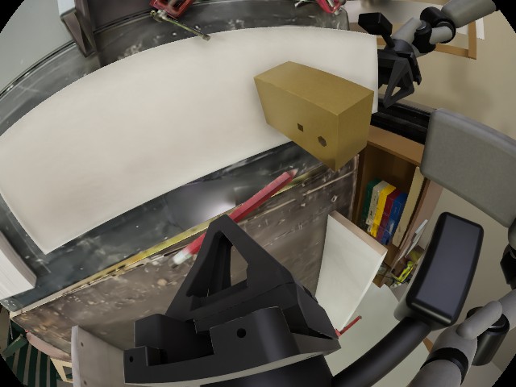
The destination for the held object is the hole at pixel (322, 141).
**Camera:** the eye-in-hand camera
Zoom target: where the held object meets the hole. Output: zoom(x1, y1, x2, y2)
zoom(240, 130, 340, 230)
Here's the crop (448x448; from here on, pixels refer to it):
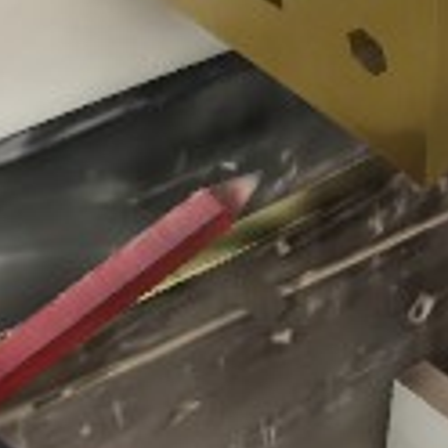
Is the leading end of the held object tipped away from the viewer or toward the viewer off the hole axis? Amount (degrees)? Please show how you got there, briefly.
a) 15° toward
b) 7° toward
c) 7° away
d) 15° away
If it were straight, the held object would be seen about 68° from end-on
It's seen about 75° from end-on
Its rear end leans 75 - 68 = 7° away from the viewer, so its leading end points toward the viewer
Answer: b
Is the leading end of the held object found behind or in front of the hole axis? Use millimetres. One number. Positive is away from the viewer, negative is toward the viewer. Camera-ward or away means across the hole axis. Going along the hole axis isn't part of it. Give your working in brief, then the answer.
Leading end at [264, 171], hole at [367, 52]
Gap along the axis ≈ 22.8 mm
Pushed straight in, it lands at [364, 97]
Its miss has a component of 29.3 px away from the viewer
Scale that way ≈ 3.05 px/mm
Offset = 29.3 / 3.05 = 9.6 mm
Answer: 9.6
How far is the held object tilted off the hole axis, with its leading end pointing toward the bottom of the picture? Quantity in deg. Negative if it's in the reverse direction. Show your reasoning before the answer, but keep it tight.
Leading end at [264, 171]
30 mm back along its center line: [115, 285]
If it were straight, that would be at [116, 281]
The difference has a component of 3.0 px toward the bottom of the picture
At about 6.52 px/mm, that's 3.0 / 6.52 = 0.5 mm
Its rear end leans asin(0.5 / 30) = 1° that way, so its leading end points toward the top of the picture
Answer: -1
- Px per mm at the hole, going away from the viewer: 3.2
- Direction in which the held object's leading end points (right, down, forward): [0.80, -0.60, 0.03]
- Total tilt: 7°
